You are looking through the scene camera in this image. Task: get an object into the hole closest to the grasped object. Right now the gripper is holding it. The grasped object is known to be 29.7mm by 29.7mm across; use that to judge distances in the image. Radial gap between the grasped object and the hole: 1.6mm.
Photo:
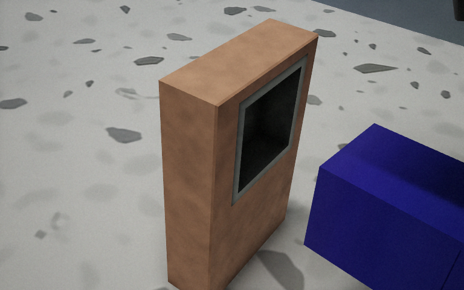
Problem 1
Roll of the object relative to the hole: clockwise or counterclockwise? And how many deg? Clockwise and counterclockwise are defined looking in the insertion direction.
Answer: clockwise, 1 degree
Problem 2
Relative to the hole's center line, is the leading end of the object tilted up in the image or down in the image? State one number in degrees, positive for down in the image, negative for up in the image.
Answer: -3
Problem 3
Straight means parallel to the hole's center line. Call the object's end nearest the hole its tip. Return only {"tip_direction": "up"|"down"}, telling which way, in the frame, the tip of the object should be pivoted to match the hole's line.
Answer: {"tip_direction": "down"}
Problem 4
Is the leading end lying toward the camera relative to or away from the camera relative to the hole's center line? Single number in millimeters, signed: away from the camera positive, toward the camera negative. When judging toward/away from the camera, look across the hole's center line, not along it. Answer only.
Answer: -1.1
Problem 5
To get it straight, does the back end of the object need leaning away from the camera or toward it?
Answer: Away from the camera
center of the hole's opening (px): (269, 129)
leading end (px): (339, 183)
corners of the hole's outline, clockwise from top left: (245, 108), (301, 66), (288, 145), (237, 193)
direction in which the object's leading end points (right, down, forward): [-0.74, -0.42, 0.52]
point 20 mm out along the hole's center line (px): (325, 154)
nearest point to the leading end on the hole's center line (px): (348, 164)
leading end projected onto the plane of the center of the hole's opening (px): (260, 146)
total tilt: 7 degrees
